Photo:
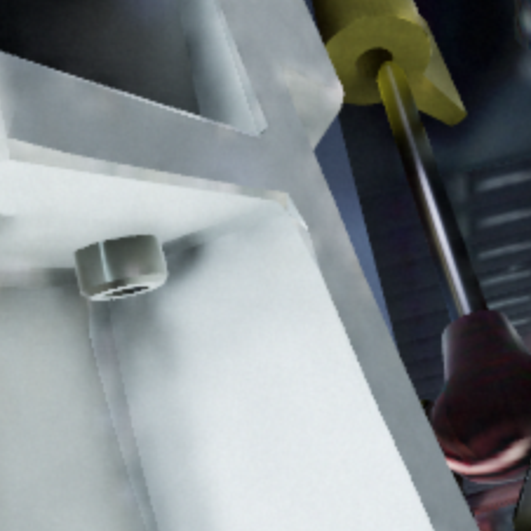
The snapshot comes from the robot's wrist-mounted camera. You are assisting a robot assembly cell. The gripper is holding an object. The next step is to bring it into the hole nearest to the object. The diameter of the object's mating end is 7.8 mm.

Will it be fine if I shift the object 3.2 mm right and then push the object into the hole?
No. That move goes the wrong way. Swing the object's back end 6.5° to the far side, pivoting on its leading end. Move the object 3.2 mm left. Then push it straight in.
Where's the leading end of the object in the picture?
[387, 66]
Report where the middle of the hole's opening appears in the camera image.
[374, 62]
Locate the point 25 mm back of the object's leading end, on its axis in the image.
[406, 124]
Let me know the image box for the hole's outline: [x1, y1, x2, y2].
[355, 47, 393, 76]
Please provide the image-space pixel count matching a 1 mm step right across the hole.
3.5
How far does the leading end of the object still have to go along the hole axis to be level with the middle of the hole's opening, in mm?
3.0 mm
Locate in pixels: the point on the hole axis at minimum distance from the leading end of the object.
[376, 69]
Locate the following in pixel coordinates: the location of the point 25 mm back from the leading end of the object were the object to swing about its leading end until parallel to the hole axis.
[411, 130]
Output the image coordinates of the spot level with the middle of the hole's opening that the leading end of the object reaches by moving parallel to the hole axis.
[385, 59]
